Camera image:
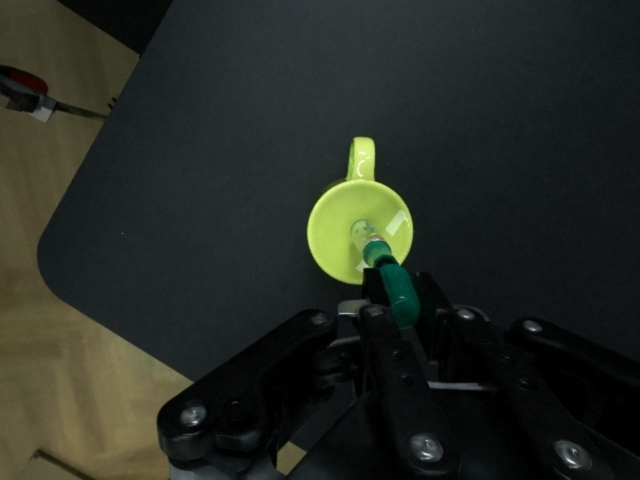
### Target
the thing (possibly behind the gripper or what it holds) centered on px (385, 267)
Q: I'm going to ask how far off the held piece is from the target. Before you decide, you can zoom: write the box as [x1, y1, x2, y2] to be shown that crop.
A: [330, 230, 430, 330]
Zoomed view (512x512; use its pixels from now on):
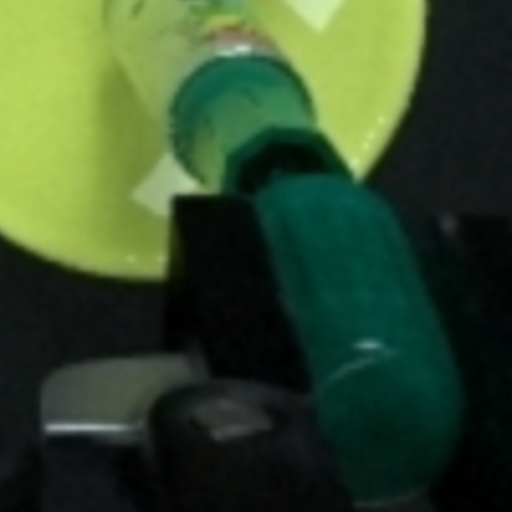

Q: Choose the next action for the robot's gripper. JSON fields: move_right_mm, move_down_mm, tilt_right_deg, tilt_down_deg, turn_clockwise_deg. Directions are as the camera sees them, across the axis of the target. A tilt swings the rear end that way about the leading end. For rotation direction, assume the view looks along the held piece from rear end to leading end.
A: {"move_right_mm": -1.4, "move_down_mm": -5.0, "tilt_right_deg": 1, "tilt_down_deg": -7, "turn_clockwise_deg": 0}

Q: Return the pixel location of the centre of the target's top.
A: x=286, y=191

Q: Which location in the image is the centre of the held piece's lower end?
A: x=310, y=261

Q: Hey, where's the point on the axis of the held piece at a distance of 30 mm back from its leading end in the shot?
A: x=366, y=414

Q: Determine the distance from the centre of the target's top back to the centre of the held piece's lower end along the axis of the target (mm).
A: 6 mm

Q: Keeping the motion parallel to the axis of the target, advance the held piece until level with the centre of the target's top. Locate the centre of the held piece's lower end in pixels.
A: x=299, y=243

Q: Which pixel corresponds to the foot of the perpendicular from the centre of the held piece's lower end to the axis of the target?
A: x=296, y=208

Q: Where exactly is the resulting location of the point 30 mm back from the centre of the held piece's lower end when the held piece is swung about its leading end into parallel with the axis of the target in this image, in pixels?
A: x=377, y=371
